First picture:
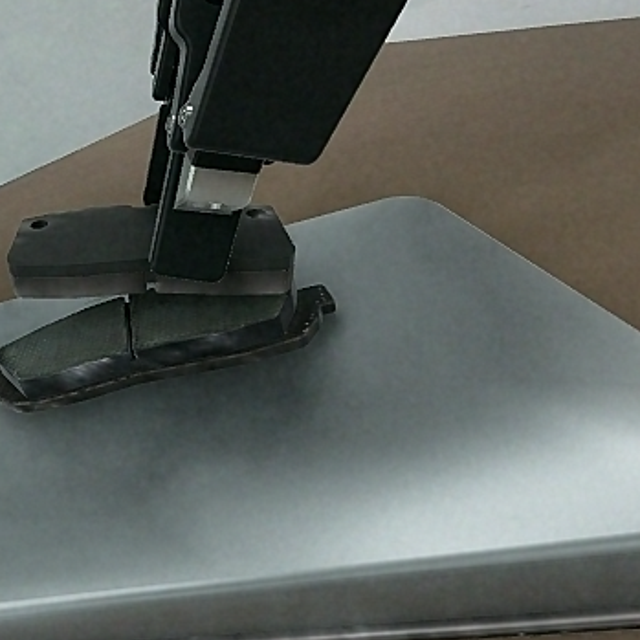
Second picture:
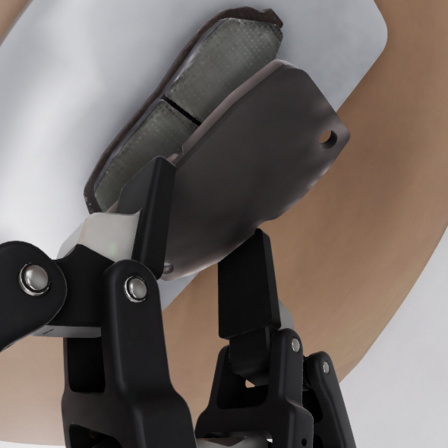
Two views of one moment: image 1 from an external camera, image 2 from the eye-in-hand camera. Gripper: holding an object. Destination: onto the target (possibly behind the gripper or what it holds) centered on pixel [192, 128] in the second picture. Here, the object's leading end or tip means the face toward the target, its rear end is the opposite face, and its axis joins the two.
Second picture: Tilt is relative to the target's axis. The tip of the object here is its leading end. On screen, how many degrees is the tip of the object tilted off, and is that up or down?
7.8°, up

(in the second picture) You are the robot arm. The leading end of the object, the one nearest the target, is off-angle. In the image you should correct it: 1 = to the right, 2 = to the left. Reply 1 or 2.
2

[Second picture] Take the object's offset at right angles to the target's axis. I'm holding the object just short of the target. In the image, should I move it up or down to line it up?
up

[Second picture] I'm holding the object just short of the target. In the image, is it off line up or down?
down
